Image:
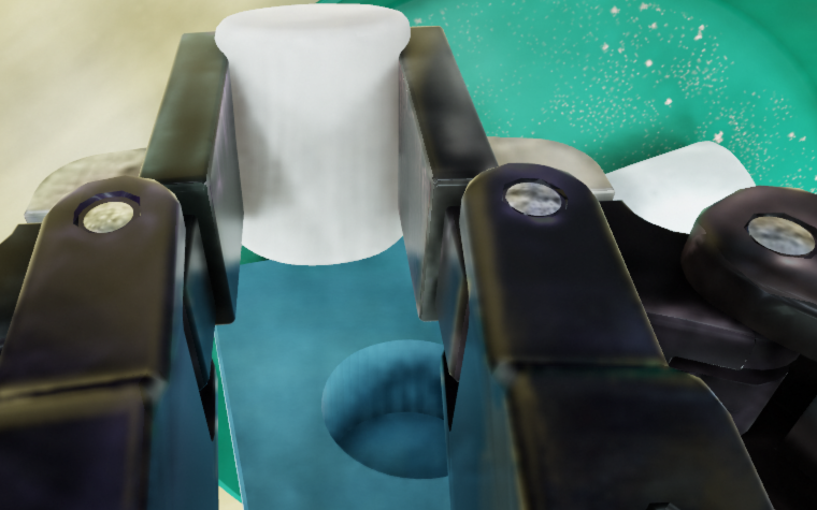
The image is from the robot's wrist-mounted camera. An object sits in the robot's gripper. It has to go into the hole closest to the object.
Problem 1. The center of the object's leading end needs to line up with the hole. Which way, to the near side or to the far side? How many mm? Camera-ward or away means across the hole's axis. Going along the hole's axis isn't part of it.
6.3 mm to the near side
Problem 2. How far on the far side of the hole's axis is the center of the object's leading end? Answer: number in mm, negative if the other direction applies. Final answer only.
6.3
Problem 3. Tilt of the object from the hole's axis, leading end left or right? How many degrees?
0.2° right
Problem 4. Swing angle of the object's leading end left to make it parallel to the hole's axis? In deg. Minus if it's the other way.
0.2
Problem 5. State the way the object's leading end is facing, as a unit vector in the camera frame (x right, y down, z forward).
[0.04, 0.91, 0.42]
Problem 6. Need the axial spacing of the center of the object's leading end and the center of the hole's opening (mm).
31.1
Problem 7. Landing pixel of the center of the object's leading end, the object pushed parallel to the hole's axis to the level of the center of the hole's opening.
(328, 374)
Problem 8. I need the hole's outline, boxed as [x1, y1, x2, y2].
[321, 340, 507, 478]
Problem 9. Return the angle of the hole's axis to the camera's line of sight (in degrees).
44.0
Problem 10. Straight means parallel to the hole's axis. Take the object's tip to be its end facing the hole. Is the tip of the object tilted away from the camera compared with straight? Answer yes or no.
no
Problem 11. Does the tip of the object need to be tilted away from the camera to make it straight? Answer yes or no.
yes
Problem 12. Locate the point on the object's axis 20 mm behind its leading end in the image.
(315, 103)
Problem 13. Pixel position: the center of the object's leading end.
(321, 227)
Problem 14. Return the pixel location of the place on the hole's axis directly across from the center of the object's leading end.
(418, 249)
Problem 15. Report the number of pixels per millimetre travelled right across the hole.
5.9
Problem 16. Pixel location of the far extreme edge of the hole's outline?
(407, 339)
